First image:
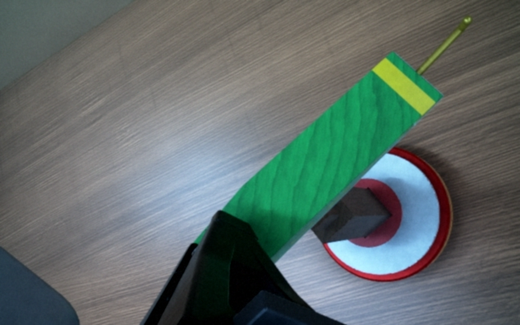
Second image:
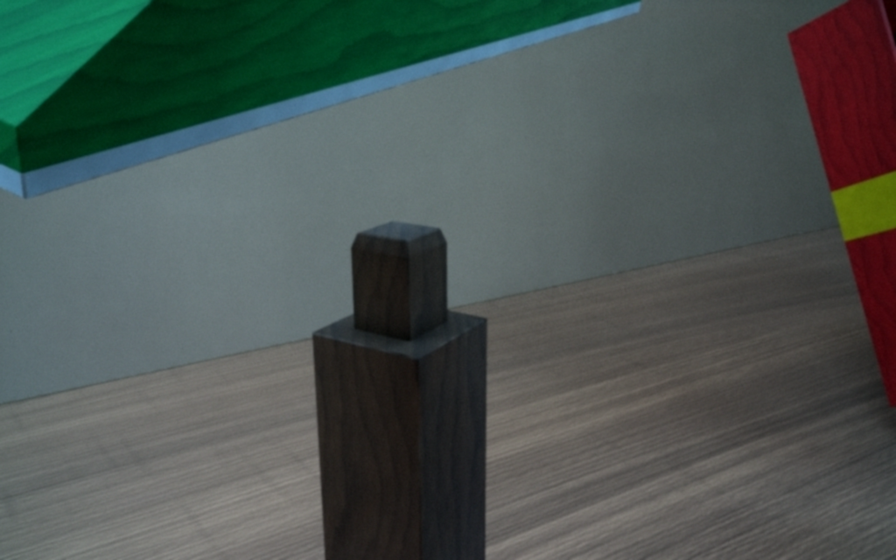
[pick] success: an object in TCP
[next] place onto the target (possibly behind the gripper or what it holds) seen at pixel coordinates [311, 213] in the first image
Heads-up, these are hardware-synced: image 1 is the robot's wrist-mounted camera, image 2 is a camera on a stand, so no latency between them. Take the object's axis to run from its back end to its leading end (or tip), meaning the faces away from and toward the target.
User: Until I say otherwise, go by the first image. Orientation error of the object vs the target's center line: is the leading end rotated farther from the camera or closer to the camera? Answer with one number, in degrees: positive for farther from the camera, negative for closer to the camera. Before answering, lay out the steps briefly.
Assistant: Leading end at (286, 213)
30 mm back along its center line: (260, 228)
If it were straight, that would be at (255, 213)
The difference has a component of 3.6 px closer to the camera
At about 2.01 px/mm, that's 3.6 / 2.01 = 1.8 mm
Its back end leans asin(1.8 / 30) = 3° that way, so its leading end points farther from the camera
Answer: 3
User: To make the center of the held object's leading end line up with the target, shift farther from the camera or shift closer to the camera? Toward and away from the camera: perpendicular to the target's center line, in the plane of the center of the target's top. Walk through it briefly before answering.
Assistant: The first image: leading end at (286, 213), target at (311, 213)
The second image: leading end at (403, 50), target at (399, 230)
Let g be the gap along the axis, d the offset away from the first image's camera, and s the offset downward in the first image
s ≈ -0.2 mm
In the first image it looks 12.0 mm out along the axis: 0.39 g + 0.92 d = 12.0
In the second image it looks 33.6 mm out along the axis: 0.97 g - 0.06 d - 0.23 s = 33.6
Solving: g = 34.5 mm, d = -1.6 mm
Answer: Farther
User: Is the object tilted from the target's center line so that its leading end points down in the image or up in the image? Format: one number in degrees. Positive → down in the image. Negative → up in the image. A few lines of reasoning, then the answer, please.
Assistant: Leading end at (286, 213)
30 mm back along its center line: (260, 228)
If it were straight, that would be at (255, 213)
The difference has a component of 15.5 px down in the image
At about 2.34 px/mm, that's 15.5 / 2.34 = 6.6 mm
Its back end leans asin(6.6 / 30) = 13° that way, so its leading end points up in the image
Answer: -13
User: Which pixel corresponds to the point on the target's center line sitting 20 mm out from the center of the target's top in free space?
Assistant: (295, 213)
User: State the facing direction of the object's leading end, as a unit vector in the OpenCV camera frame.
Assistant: [0.43, -0.12, 0.90]
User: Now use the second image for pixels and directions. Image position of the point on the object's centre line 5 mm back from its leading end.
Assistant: (406, 23)
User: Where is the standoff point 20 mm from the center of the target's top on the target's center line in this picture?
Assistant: (396, 128)
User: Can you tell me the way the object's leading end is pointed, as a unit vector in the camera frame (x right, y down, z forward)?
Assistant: [-0.12, 0.87, 0.47]
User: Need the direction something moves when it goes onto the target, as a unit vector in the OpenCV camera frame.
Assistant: [0.00, 0.96, 0.30]
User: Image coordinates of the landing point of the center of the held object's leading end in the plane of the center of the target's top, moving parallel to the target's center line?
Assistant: (407, 229)
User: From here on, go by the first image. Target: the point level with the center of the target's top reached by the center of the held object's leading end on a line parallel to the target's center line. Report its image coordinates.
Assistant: (313, 213)
